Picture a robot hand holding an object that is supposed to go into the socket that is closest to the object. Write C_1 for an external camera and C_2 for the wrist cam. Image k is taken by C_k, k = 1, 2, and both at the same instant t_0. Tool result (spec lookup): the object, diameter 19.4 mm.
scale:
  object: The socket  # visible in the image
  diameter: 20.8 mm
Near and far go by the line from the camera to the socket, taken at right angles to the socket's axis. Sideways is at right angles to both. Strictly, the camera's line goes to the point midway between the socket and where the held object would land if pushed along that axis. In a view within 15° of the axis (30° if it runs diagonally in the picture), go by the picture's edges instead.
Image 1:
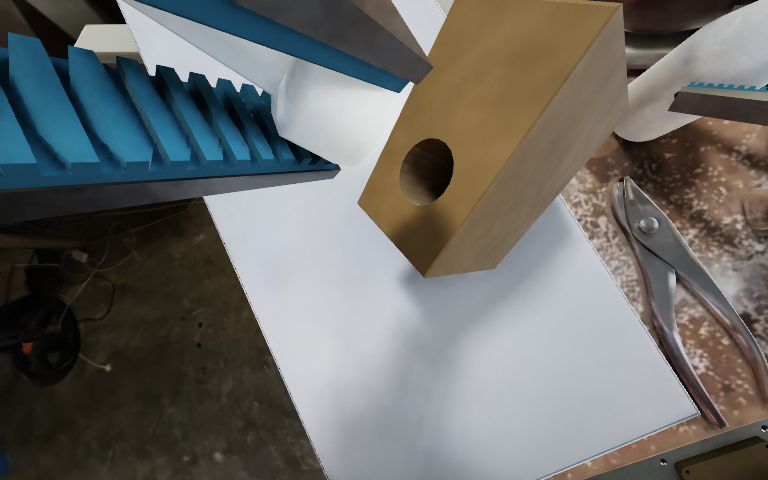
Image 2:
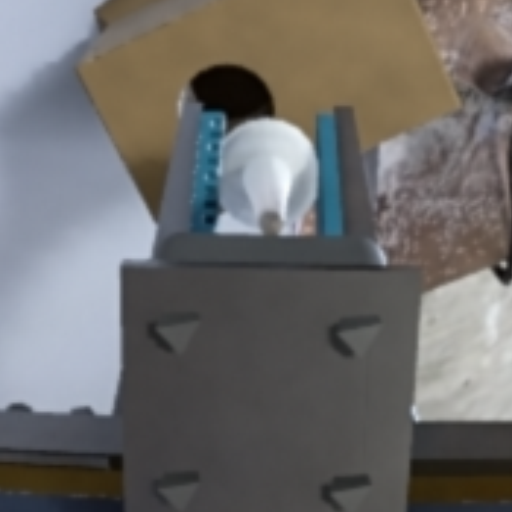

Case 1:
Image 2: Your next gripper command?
Tilt the object's back end 12° down in the image, pivoting on its leading end. Shift the object 8.7 mm left and 3.1 mm up in the image. Then push it straight in.
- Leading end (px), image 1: [362, 121]
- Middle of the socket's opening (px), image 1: [424, 172]
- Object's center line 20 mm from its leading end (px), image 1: [255, 52]
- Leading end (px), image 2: [266, 170]
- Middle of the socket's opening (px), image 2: [226, 110]
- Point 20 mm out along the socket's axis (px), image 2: [222, 135]
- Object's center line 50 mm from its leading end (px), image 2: [269, 203]
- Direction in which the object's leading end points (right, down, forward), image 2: [0.00, -0.10, 1.00]
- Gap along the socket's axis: 33.1 mm
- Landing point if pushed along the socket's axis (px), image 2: [266, 124]
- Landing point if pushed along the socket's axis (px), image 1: [449, 162]
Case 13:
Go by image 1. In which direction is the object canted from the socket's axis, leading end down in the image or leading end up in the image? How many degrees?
Down, 7°
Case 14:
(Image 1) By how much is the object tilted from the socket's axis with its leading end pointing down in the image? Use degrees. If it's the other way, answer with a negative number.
+7
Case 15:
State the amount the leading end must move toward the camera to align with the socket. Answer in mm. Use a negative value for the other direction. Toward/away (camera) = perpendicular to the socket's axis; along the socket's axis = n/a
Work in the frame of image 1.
-7.5
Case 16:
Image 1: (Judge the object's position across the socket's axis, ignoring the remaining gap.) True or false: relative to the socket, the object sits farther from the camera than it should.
False
